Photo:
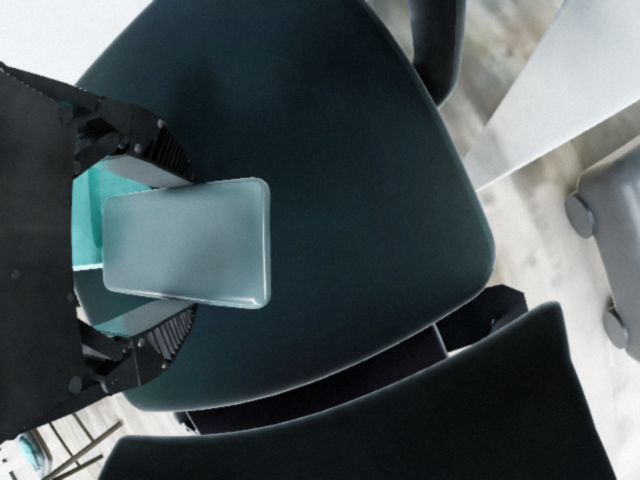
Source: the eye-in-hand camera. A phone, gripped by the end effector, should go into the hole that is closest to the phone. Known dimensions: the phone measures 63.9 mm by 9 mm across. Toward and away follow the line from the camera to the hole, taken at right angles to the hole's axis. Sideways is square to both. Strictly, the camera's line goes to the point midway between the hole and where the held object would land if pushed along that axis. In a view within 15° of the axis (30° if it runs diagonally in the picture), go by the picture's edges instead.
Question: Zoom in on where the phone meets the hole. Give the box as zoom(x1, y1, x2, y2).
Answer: zoom(10, 130, 320, 440)
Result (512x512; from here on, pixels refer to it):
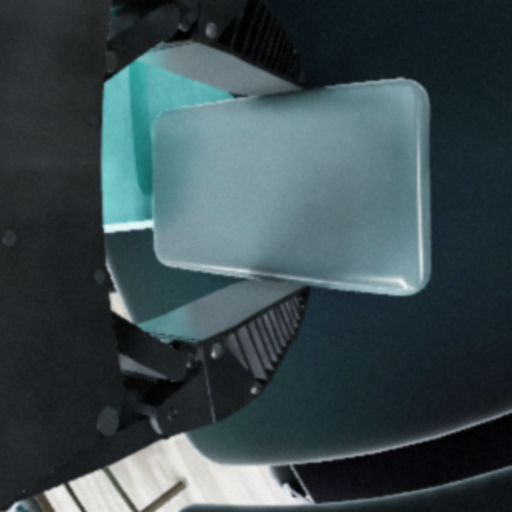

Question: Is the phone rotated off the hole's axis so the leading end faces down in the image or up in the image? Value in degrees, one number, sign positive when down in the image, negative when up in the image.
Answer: -11
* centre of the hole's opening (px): (140, 122)
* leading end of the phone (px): (156, 187)
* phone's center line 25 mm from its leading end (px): (190, 187)
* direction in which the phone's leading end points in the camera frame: [-0.96, 0.01, 0.28]
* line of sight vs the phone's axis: 35°
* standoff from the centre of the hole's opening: 7.7 mm
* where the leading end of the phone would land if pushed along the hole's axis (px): (147, 191)
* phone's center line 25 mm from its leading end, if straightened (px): (189, 174)
